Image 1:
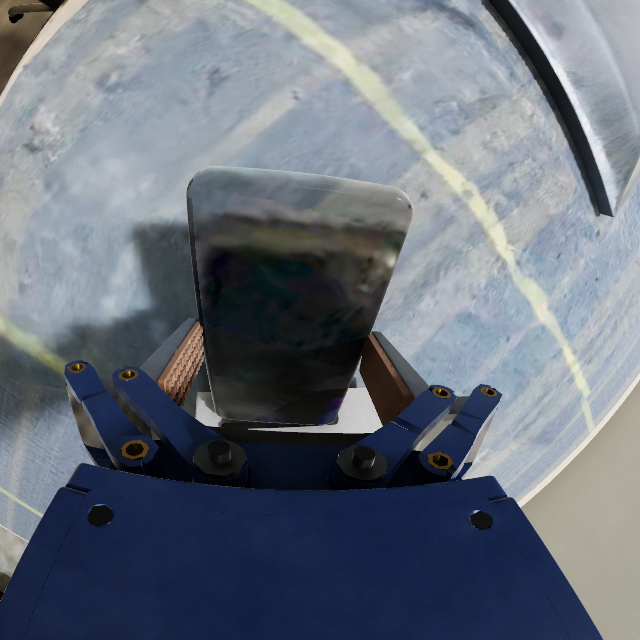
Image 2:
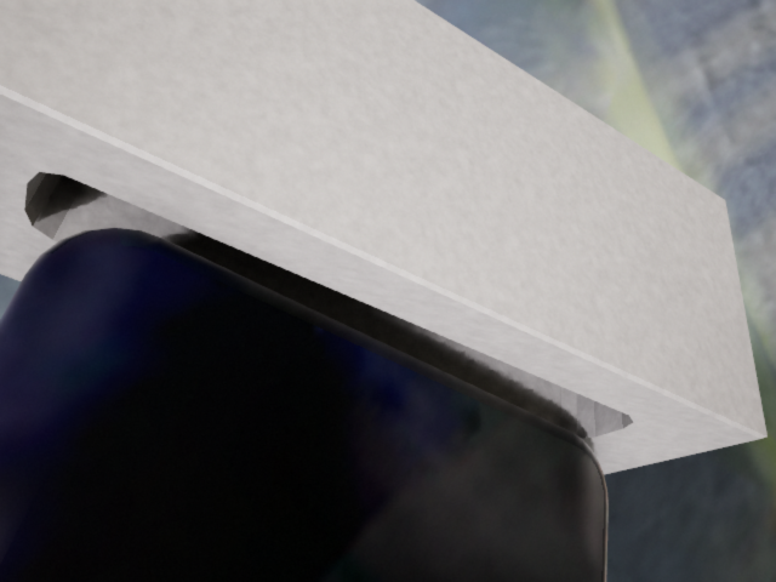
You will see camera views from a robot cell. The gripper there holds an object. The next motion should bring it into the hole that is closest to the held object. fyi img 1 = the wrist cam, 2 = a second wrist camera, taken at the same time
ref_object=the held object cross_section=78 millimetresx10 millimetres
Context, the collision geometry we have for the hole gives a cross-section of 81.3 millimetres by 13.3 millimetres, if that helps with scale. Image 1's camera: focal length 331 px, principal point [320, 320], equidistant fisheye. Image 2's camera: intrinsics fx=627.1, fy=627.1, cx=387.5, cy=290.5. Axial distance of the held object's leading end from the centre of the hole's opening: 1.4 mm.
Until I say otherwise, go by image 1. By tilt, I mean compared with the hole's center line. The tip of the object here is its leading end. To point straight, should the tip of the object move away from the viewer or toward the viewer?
away
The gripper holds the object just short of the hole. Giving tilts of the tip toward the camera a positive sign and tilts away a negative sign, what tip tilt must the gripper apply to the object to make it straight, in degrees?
-4°
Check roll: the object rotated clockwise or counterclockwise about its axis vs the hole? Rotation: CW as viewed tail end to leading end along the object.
clockwise
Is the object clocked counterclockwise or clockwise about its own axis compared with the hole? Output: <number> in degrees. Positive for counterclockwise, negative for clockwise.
-6
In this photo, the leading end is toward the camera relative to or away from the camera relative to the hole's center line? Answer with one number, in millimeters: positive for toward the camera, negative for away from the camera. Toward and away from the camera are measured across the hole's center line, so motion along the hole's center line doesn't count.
+1
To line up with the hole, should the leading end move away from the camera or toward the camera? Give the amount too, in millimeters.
away, 1 mm
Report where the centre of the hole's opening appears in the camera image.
[278, 418]
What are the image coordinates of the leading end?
[275, 418]
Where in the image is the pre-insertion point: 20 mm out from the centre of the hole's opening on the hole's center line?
[280, 405]
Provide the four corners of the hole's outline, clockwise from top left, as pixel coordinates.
[217, 410], [336, 406], [339, 424], [217, 428]
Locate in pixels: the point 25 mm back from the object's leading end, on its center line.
[277, 398]
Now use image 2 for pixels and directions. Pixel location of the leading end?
[384, 352]
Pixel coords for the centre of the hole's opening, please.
[370, 336]
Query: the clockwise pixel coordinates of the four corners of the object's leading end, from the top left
[116, 206], [596, 436], [550, 443], [97, 238]
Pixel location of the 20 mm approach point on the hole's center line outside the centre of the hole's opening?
[340, 498]
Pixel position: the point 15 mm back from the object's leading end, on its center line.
[358, 472]
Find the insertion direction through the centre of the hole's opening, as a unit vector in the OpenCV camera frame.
[0.15, -0.84, 0.53]
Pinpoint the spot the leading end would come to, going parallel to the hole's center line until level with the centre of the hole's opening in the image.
[386, 342]
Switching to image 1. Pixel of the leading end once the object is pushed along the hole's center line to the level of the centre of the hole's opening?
[275, 418]
